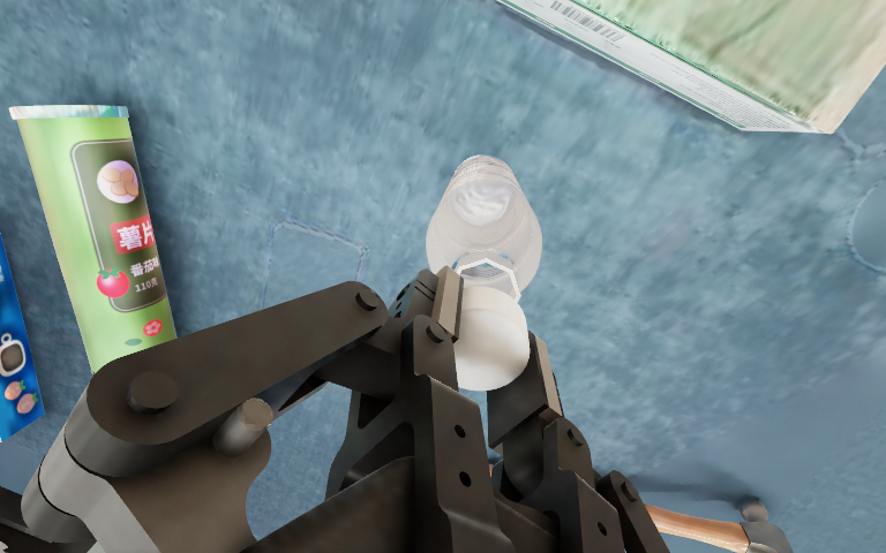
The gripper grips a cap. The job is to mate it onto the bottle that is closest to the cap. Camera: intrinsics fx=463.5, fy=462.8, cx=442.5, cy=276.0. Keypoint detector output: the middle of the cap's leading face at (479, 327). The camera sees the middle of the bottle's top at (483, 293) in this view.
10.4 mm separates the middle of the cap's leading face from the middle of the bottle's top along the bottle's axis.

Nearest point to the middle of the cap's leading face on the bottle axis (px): (483, 305)

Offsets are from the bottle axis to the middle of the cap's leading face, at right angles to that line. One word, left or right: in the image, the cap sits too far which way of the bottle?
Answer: left

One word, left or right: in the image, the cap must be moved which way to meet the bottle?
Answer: right

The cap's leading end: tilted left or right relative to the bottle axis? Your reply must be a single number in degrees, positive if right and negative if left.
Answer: 1
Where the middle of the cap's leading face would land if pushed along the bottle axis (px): (479, 314)
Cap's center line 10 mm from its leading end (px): (478, 345)

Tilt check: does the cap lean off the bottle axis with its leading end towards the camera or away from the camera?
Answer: Towards

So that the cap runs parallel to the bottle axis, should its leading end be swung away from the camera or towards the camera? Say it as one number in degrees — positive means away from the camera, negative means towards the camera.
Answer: 8
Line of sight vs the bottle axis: 21°
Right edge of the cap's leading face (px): (526, 328)

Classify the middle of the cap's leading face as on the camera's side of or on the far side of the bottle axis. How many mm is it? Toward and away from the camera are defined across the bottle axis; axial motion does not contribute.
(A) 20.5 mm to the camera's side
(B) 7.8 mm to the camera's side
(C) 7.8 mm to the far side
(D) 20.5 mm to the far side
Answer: C

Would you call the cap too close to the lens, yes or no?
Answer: No
